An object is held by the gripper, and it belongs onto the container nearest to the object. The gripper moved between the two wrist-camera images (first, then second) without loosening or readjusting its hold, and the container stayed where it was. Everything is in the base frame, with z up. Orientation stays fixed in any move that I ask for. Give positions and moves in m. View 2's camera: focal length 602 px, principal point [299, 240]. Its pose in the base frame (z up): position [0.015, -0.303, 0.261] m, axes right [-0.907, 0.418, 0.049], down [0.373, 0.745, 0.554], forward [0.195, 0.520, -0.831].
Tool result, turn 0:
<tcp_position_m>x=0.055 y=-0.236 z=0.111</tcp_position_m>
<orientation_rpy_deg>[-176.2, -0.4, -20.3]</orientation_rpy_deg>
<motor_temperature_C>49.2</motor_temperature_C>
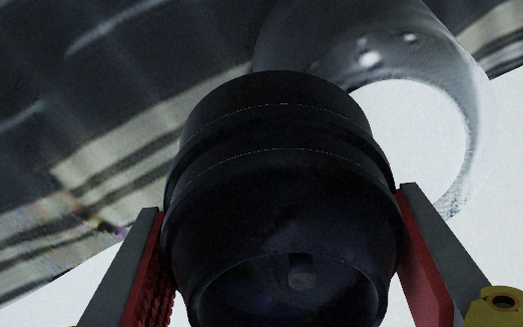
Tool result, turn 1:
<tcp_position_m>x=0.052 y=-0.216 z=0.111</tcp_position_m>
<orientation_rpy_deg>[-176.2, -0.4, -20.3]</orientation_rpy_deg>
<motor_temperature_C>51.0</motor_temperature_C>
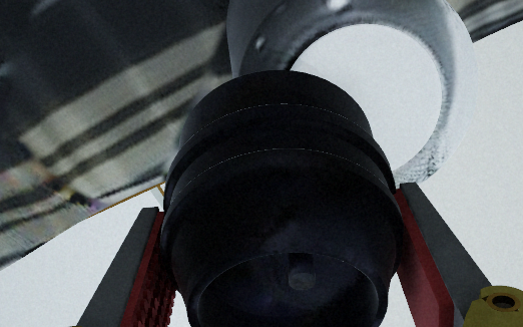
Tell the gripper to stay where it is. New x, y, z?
x=0.052 y=-0.216 z=0.111
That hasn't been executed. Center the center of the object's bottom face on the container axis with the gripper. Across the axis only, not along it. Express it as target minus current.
x=-0.029 y=0.001 z=0.000
